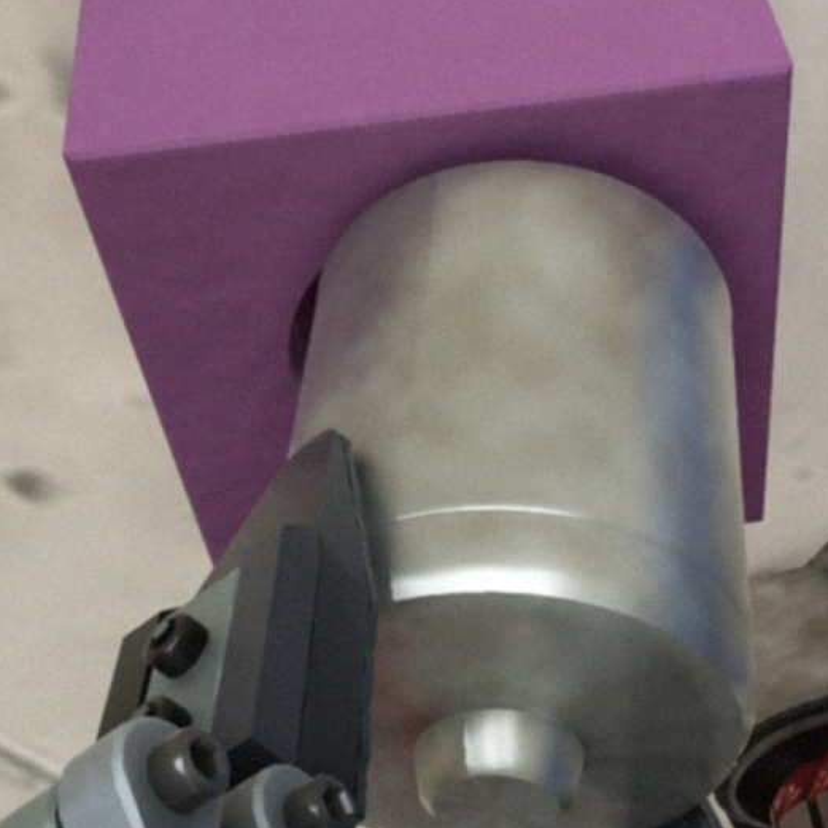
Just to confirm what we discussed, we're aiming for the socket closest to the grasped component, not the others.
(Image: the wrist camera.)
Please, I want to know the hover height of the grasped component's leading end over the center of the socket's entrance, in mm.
5.1 mm

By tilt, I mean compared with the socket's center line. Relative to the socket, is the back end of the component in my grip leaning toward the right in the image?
No

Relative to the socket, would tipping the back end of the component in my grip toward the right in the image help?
Yes

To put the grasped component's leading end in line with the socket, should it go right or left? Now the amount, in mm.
left, 4.3 mm

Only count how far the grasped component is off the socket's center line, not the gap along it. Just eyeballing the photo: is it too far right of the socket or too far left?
It's too far right.

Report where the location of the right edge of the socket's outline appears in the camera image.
x=703, y=314

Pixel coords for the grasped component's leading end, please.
x=525, y=322

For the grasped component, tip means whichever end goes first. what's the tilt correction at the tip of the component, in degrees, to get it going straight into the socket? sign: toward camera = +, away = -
+2°

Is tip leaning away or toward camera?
away

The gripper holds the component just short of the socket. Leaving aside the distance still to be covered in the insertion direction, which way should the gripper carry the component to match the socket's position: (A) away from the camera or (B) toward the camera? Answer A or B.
A

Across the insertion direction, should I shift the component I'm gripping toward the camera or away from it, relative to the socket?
I should shift it away from the camera.

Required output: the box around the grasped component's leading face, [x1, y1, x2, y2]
[317, 158, 730, 458]

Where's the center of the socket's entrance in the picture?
x=499, y=347

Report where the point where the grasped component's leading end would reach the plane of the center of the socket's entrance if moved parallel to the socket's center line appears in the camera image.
x=520, y=297

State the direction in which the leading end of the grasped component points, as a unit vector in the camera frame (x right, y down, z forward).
[0.00, -0.71, 0.71]
